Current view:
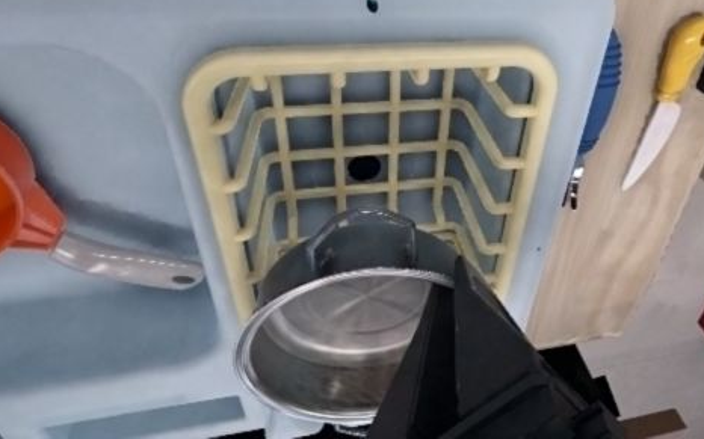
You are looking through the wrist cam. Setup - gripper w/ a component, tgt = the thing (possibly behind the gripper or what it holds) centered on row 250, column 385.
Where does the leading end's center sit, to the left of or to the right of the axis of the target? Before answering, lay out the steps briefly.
Leading end at [368, 292], target at [385, 250]
Gap along the axis ≈ 8.2 mm
Pushed straight in, it lands at [366, 278]
Its miss has a component of 22.5 px to the left
Scale that way ≈ 2.26 px/mm
Offset = 22.5 / 2.26 = 10.0 mm
=> left
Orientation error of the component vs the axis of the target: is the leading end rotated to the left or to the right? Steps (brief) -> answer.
Leading end at [368, 292]
30 mm back along its center line: [371, 356]
If it were straight, that would be at [376, 355]
The difference has a component of 5.3 px to the left
At about 2.62 px/mm, that's 5.3 / 2.62 = 2.0 mm
Its rear end leans asin(2.0 / 30) = 4° that way, so its leading end points to the right
=> right
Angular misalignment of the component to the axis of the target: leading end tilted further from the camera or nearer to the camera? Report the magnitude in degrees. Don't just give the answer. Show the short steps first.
Leading end at [368, 292]
30 mm back along its center line: [371, 356]
If it were straight, that would be at [376, 355]
The difference has a component of 0.2 px nearer to the camera
At about 1.47 px/mm, that's 0.2 / 1.47 = 0.1 mm
Its rear end leans asin(0.1 / 30) = 0° that way
=> 0°
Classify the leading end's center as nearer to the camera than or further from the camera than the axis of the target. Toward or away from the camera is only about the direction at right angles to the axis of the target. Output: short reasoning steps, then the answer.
Leading end at [368, 292], target at [385, 250]
Gap along the axis ≈ 8.2 mm
Pushed straight in, it lands at [366, 278]
Its miss has a component of 24.1 px further from the camera
Scale that way ≈ 1.52 px/mm
Offset = 24.1 / 1.52 = 15.9 mm
=> further
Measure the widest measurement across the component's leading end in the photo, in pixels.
201
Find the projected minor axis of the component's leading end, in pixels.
129
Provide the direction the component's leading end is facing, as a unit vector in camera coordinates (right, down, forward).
[-0.15, -0.55, 0.82]
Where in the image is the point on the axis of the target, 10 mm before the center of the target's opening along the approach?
[388, 267]
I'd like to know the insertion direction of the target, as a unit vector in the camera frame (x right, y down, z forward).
[-0.21, -0.54, 0.81]
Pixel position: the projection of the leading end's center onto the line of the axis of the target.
[387, 264]
